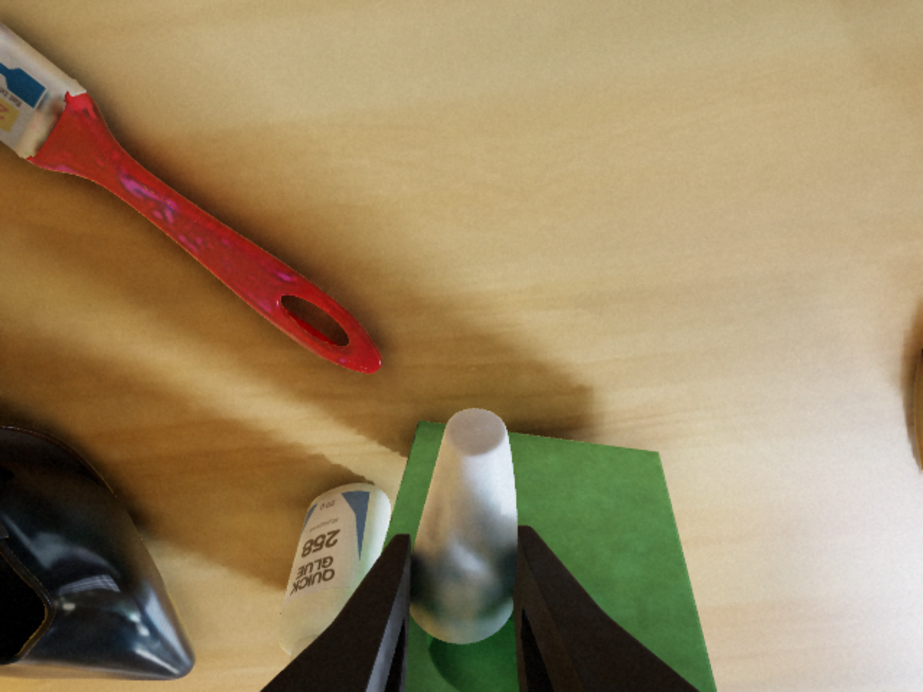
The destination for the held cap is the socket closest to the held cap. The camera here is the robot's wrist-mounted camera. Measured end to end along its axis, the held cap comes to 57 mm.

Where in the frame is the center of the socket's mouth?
(490, 636)

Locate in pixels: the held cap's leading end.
(460, 589)

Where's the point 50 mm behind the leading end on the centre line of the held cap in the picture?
(473, 455)

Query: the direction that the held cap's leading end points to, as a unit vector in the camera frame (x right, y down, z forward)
[-0.04, 0.71, 0.71]

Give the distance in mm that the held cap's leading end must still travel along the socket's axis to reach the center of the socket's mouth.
17.2 mm

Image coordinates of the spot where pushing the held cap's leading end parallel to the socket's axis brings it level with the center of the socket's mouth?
(455, 634)

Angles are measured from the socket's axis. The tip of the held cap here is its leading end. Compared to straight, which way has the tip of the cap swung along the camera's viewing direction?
Away from the camera

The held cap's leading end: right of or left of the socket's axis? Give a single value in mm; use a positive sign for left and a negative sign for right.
8.0

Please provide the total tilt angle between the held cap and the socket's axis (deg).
11 degrees
